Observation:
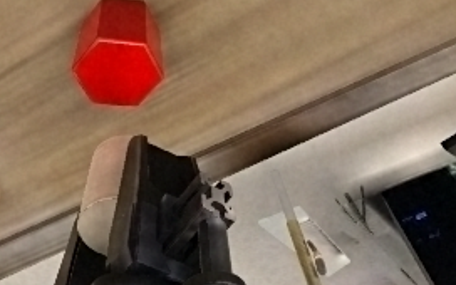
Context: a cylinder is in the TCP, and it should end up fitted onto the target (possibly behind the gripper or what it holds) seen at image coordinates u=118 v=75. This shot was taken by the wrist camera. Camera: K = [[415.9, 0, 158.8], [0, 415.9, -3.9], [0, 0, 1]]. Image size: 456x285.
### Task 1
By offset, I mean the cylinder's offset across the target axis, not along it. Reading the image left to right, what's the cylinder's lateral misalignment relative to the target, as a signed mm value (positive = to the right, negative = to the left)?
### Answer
+6.2 mm
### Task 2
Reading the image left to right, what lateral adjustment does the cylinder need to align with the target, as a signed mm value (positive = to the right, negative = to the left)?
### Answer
-6.2 mm
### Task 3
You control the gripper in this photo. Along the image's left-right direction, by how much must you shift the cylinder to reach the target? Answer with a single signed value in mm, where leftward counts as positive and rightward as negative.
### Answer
+6.2 mm
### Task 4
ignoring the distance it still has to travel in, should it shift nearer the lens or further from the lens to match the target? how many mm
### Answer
nearer the lens, 14.0 mm
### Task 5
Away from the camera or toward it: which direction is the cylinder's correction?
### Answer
Toward the camera.
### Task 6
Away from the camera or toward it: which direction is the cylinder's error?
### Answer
Away from the camera.
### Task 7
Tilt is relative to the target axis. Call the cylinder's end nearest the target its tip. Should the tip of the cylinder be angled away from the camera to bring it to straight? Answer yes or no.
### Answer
no
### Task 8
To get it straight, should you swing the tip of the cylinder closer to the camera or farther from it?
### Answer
closer
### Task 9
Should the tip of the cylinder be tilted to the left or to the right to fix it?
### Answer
The tip should be tilted to the left.
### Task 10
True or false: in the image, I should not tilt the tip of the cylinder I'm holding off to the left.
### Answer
False
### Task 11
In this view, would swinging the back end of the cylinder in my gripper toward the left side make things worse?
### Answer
Yes
